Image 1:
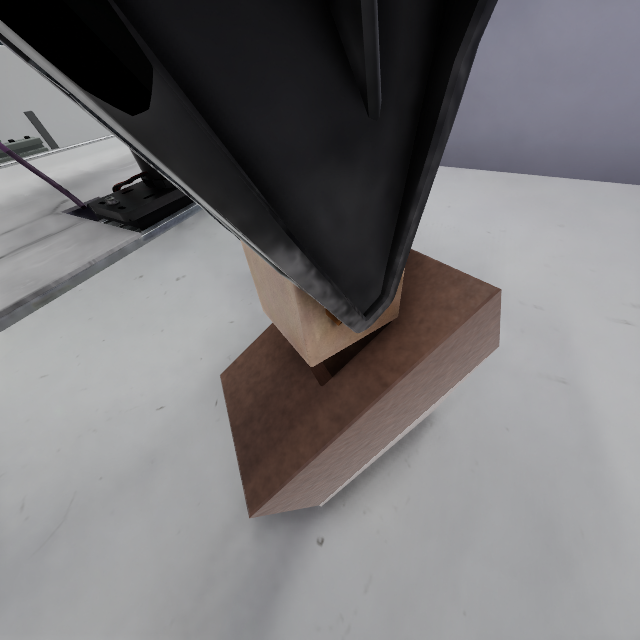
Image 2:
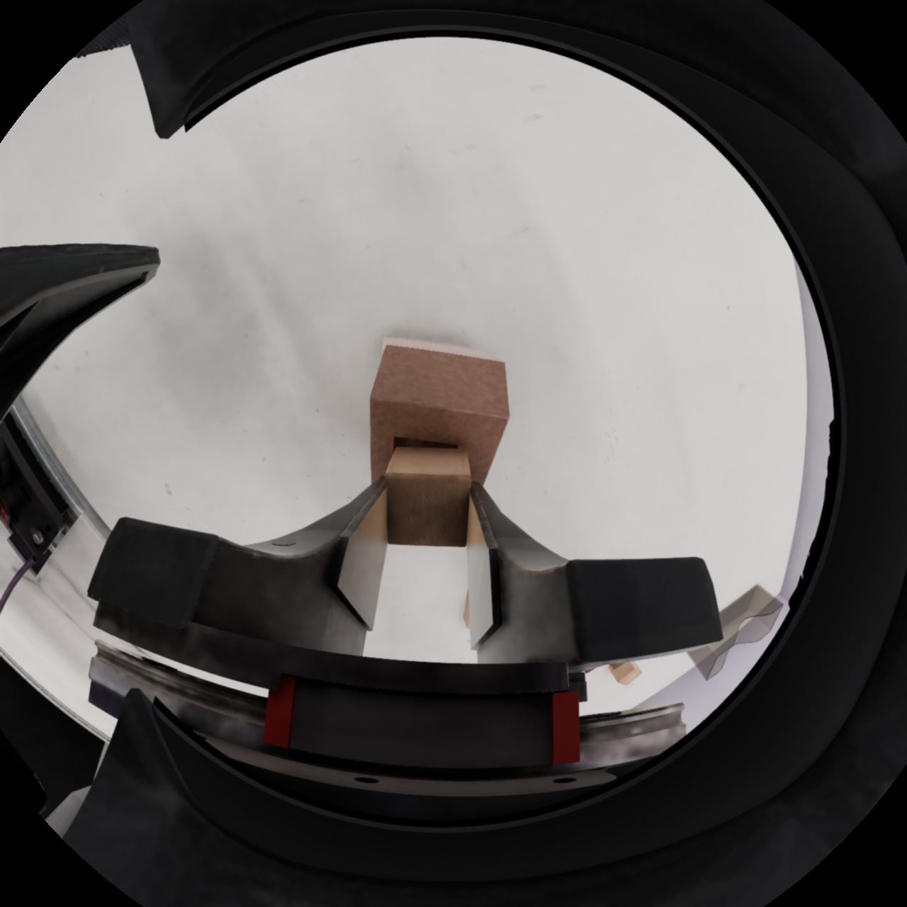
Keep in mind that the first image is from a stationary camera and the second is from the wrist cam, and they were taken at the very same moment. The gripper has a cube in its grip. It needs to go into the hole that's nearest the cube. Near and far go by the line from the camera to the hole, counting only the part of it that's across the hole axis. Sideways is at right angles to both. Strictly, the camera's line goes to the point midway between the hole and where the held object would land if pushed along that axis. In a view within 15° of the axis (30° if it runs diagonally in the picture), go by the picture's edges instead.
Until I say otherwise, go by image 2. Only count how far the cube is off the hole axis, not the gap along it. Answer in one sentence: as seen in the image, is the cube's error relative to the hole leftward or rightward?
Its error is rightward.
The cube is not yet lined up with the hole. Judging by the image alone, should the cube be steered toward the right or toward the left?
Toward the left
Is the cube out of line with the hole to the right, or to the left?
right
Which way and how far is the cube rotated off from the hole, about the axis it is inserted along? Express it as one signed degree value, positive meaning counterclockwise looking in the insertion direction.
+7°
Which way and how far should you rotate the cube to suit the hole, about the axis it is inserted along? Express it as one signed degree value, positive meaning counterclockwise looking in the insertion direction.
-7°
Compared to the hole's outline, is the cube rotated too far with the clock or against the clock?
against
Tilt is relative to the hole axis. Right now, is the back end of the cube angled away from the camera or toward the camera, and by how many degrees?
Toward the camera, 31 degrees
